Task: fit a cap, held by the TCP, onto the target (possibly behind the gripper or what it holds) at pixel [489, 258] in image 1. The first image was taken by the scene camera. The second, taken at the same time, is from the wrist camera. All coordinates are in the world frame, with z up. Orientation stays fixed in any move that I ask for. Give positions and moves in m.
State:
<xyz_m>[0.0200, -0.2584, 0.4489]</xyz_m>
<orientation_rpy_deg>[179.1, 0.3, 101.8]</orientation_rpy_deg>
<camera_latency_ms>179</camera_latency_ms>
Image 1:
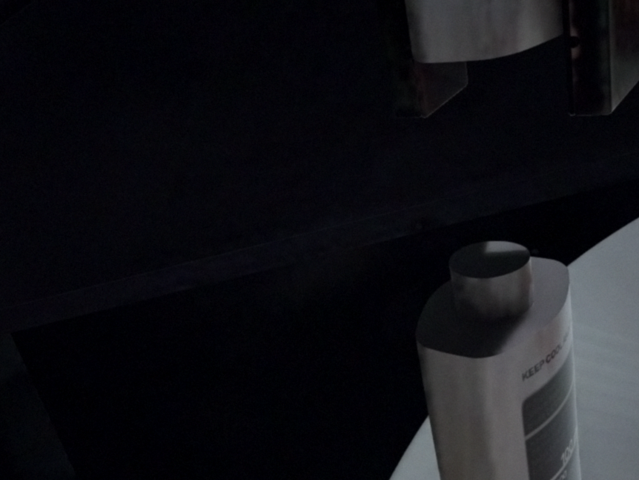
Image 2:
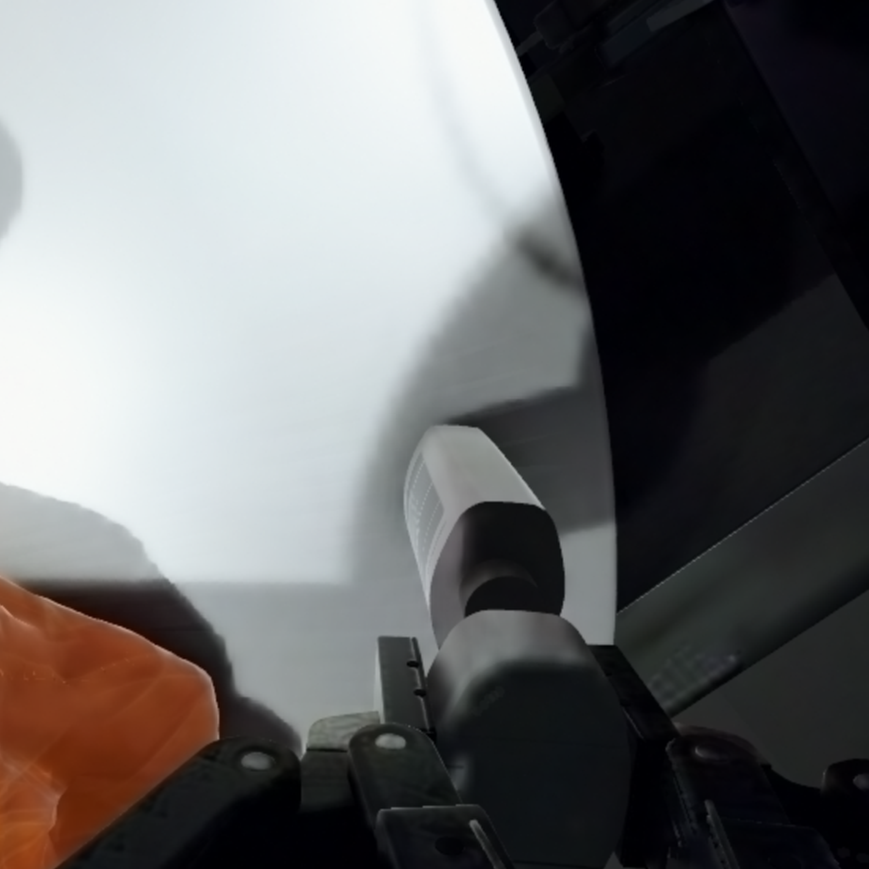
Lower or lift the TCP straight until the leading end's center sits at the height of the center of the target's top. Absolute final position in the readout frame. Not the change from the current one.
[0.0200, -0.2584, 0.3976]
